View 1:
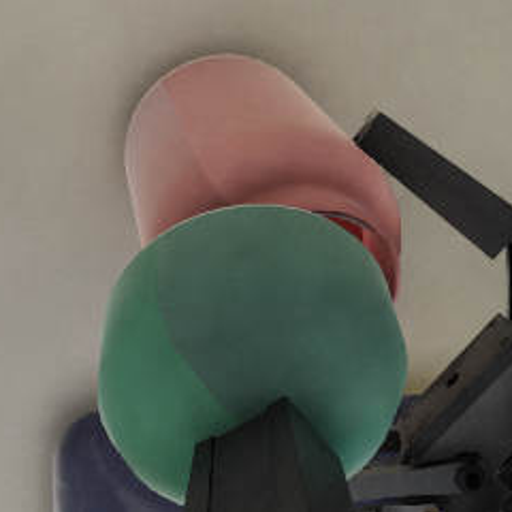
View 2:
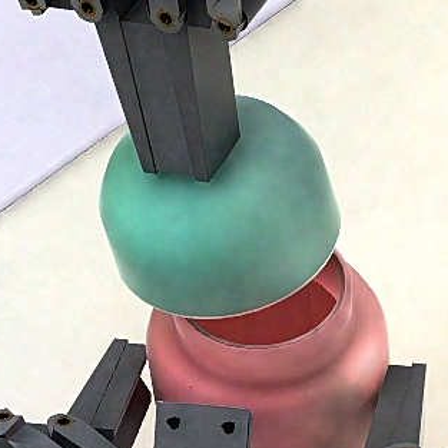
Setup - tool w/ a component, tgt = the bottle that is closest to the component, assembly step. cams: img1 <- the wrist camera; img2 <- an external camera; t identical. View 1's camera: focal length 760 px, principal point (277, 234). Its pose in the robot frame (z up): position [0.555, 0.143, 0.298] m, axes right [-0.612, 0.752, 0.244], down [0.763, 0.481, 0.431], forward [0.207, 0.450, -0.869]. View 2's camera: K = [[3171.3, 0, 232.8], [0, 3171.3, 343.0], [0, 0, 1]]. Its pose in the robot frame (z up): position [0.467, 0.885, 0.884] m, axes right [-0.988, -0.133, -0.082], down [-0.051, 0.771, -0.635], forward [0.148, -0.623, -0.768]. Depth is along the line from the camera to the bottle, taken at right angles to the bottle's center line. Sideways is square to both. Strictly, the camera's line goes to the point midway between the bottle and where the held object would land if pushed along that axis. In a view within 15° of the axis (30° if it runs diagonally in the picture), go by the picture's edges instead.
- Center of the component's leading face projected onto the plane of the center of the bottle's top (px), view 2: (230, 251)
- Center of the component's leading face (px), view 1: (247, 323)
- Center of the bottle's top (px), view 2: (260, 283)
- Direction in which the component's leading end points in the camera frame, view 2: [0.23, 0.67, 0.70]
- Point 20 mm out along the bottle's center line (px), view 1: (325, 341)
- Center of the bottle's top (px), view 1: (303, 300)

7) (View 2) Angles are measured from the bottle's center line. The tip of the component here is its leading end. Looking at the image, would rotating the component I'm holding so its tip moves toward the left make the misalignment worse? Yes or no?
No

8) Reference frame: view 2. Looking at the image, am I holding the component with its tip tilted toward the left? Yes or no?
No
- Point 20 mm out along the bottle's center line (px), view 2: (255, 241)

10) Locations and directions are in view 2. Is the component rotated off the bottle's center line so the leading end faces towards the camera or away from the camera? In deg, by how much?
5° towards

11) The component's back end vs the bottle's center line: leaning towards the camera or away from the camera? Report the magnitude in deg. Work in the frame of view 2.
5° away
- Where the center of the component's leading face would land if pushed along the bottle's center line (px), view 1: (242, 310)
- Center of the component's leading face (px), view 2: (228, 239)
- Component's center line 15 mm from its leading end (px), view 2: (217, 205)

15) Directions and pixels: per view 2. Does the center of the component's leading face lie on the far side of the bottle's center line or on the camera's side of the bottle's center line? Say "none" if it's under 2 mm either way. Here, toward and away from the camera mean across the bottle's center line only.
Far side
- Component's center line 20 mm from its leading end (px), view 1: (253, 375)
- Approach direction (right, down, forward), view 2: [0.08, 0.63, 0.77]

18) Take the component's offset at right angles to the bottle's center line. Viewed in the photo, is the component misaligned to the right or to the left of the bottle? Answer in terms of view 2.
Left

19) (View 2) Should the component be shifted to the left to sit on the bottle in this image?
No
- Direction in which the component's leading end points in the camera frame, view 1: [-0.11, -0.52, 0.85]

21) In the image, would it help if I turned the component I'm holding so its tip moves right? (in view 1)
No

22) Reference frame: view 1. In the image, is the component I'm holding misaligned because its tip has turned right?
Yes
